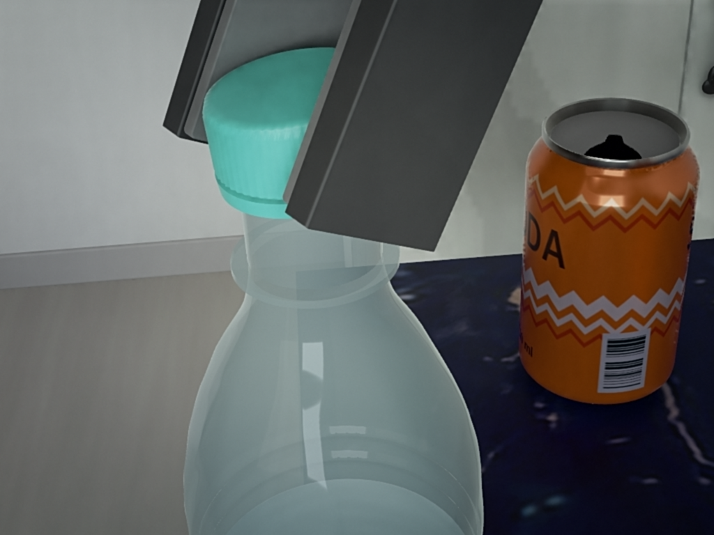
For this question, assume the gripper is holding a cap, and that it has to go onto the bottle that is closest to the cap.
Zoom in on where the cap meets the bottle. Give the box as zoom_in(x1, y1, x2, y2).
zoom_in(130, 10, 500, 380)
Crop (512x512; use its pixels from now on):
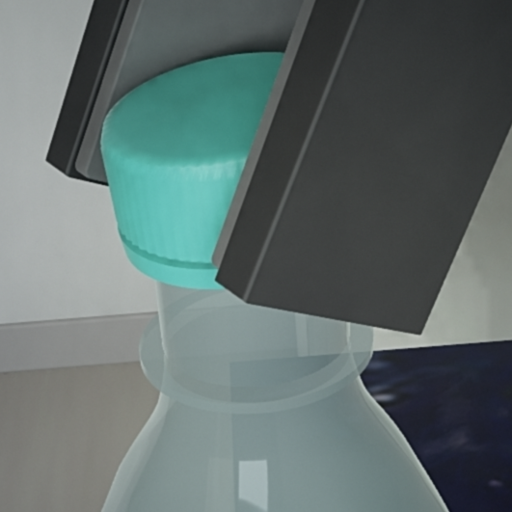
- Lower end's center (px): (248,219)
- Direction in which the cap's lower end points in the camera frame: [0.15, 0.81, 0.56]
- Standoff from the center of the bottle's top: 17.2 mm
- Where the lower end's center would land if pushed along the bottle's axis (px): (258,331)
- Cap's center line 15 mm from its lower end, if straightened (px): (240,112)
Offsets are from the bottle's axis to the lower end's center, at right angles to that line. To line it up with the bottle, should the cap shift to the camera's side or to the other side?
the camera's side
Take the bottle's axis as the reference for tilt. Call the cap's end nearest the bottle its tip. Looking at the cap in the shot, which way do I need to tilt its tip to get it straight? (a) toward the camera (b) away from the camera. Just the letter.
a
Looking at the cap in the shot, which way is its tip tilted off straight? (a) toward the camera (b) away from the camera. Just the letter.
b
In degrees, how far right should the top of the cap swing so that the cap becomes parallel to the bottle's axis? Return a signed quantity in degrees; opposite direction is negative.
6
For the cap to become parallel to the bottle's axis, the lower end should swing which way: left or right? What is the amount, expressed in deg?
Left, 6°
